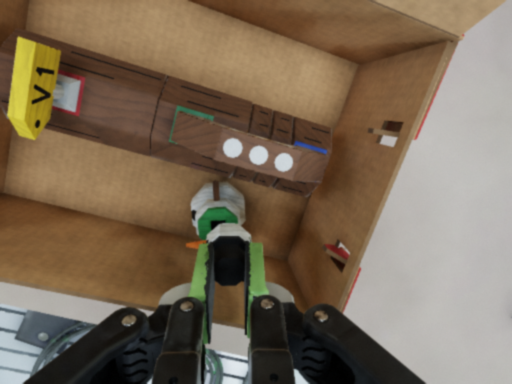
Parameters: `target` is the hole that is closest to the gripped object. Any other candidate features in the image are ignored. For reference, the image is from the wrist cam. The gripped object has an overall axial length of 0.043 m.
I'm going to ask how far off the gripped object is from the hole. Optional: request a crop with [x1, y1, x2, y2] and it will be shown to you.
[180, 190, 280, 290]
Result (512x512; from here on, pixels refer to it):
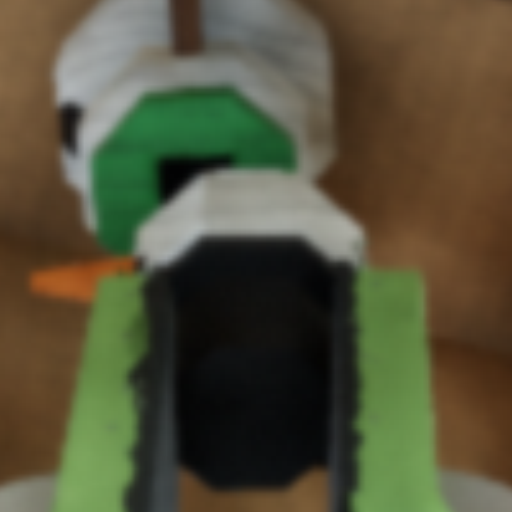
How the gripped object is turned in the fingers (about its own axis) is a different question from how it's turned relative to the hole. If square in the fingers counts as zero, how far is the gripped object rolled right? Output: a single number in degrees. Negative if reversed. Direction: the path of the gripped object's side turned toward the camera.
1
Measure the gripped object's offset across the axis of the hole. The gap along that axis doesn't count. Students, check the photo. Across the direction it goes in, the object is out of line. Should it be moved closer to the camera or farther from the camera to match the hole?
Farther
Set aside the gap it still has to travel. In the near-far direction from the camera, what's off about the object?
It's too near the camera.
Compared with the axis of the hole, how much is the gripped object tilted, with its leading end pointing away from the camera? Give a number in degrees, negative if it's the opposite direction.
-9
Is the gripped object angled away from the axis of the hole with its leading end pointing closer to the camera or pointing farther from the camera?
closer
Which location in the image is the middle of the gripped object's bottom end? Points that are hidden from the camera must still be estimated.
(248, 187)
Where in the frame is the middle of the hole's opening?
(196, 195)
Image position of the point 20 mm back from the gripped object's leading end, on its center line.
(249, 283)
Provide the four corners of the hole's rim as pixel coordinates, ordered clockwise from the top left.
(150, 159), (235, 152), (241, 230), (157, 237)
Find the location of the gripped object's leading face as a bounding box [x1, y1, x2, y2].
[219, 163, 277, 212]
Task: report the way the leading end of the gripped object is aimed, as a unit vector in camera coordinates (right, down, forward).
[-0.08, -0.42, 0.91]
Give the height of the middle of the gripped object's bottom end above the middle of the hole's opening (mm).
6.5
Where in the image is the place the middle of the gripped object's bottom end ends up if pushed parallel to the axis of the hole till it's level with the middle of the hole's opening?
(247, 168)
